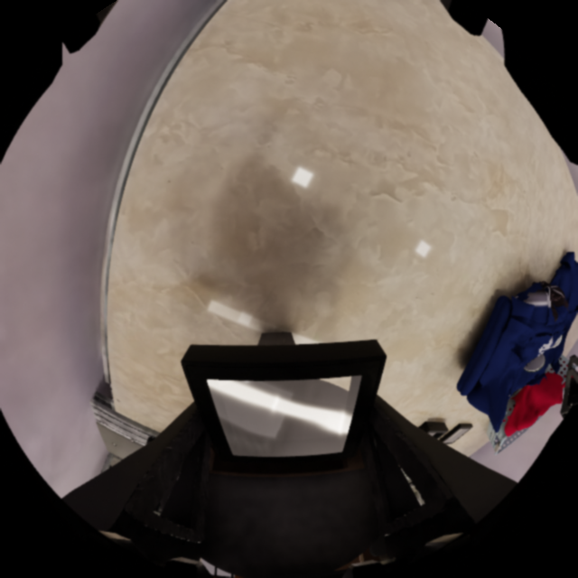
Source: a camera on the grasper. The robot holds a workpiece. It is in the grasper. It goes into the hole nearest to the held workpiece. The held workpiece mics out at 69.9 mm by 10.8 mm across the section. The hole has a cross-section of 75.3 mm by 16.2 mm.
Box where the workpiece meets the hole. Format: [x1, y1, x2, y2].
[160, 260, 450, 550]
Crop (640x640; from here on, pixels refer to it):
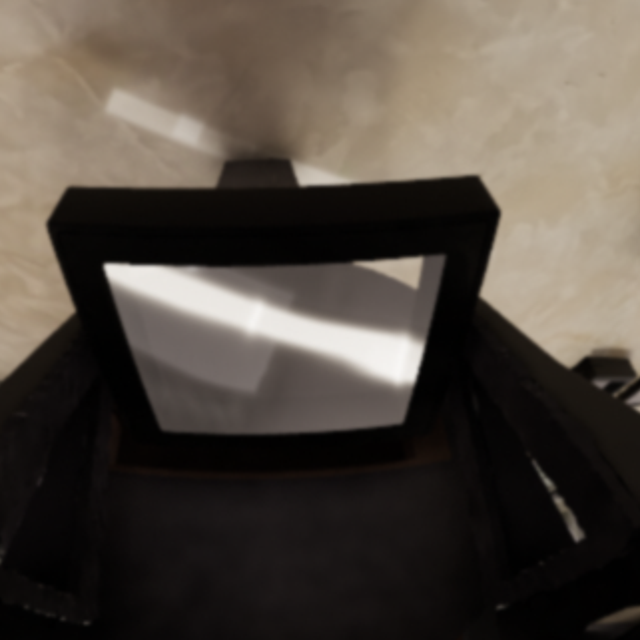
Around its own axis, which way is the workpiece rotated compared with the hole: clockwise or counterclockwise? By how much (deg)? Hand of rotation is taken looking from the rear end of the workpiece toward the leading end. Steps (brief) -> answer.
Across its leading end, its midline runs from x=138, y=426 to x=426, y=417
Matched to the hole, that would run from x=138, y=426 to x=426, y=417
So it's rolled about 0°
Answer: 0 degrees
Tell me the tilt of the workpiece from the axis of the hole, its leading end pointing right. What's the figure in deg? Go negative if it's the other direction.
-1
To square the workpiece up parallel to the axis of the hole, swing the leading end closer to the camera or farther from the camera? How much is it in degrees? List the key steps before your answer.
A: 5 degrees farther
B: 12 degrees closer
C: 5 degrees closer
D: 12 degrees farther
Leading end at x=282, y=430
50 mm back along its center line: x=276, y=295
If it were straight, that would be at x=275, y=315
The difference has a component of 21.3 px farther from the camera
At about 4.55 px/mm, that's 21.3 / 4.55 = 4.7 mm
Its rear end leans asin(4.7 / 50) = 5° that way, so its leading end points closer to the camera
Answer: A
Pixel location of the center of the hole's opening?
x=255, y=442
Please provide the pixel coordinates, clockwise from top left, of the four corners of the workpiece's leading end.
x=141, y=409, x=422, y=400, x=431, y=435, x=134, y=444
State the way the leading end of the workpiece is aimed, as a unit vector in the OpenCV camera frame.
[0.02, 0.94, 0.35]
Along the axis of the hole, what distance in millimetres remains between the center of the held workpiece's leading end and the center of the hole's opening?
3.1 mm
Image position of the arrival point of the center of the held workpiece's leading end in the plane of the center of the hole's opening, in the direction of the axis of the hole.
x=282, y=435
